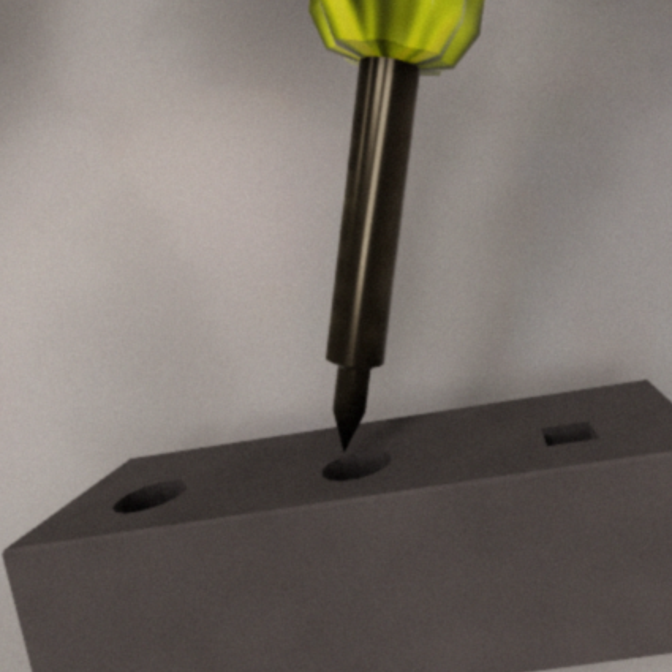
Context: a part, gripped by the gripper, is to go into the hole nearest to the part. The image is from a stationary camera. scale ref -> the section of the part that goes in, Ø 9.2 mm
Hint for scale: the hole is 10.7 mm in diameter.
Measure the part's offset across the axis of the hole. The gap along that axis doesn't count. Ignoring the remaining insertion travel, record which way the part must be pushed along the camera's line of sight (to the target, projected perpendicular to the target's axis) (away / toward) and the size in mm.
Toward, 5.2 mm

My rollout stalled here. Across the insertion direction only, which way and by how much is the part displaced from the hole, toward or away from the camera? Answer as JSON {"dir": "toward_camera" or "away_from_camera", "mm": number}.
{"dir": "away_from_camera", "mm": 5.2}

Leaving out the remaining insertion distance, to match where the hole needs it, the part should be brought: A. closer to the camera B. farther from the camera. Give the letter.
A

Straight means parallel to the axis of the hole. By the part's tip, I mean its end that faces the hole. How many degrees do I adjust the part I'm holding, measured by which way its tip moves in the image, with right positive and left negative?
17°

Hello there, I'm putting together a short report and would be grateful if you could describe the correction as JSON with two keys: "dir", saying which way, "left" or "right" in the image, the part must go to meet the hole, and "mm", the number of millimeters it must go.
{"dir": "right", "mm": 1.6}

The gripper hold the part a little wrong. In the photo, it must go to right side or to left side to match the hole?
Right side

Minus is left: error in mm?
-1.6 mm
